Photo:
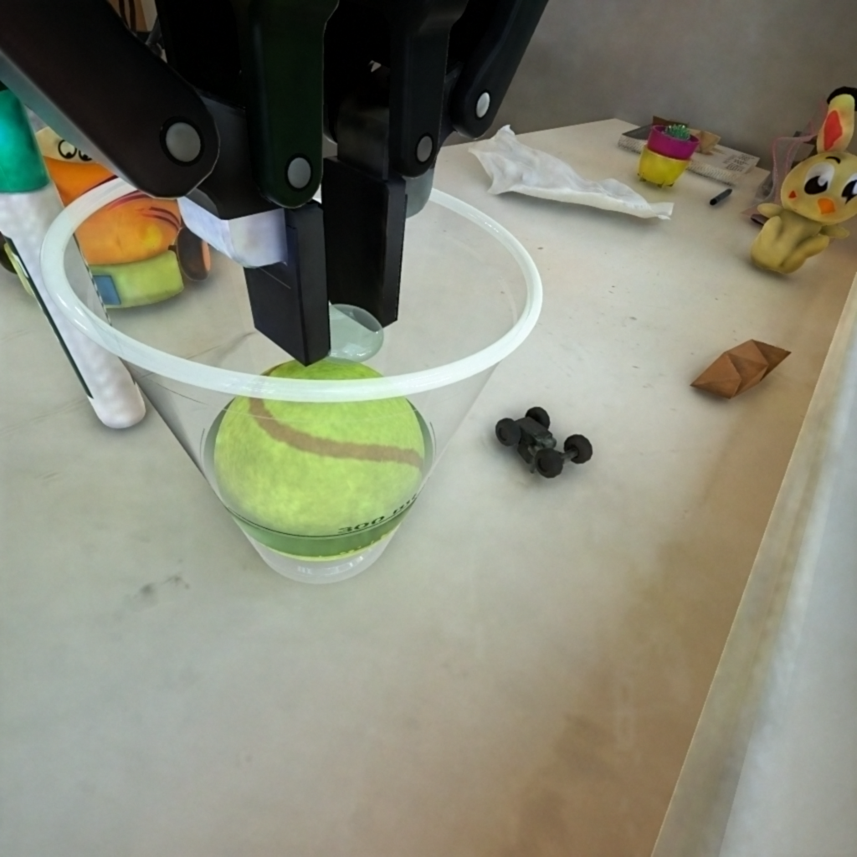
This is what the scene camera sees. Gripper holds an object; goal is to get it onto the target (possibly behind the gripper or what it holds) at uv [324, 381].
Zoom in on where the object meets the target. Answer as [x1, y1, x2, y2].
[260, 280, 440, 460]
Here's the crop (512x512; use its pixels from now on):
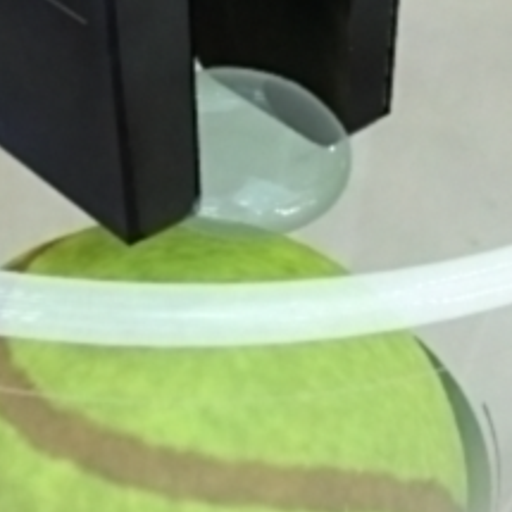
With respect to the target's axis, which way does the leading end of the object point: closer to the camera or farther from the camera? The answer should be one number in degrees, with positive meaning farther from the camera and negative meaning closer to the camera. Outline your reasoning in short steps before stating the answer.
If it were straight, the object would be seen about 53° from end-on
It's seen about 51° from end-on
Its upper end leans 53 - 51 = 2° closer to the camera, so its leading end points farther from the camera
So: 2
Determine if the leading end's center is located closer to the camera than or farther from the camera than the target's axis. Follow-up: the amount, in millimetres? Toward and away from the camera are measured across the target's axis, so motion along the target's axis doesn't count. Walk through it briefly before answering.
Leading end at [236, 177], target at [181, 288]
Gap along the axis ≈ 10.7 mm
Pushed straight on, it lands at [233, 265]
Its miss has a component of 24.3 px farther from the camera
Scale that way ≈ 6.79 px/mm
Offset = 24.3 / 6.79 = 3.6 mm
So: 3.6 mm farther
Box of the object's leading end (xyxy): [125, 110, 343, 250]
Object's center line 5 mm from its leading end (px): [238, 133]
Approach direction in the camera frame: [-0.16, 0.68, 0.72]
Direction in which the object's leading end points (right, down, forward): [-0.17, 0.64, 0.75]
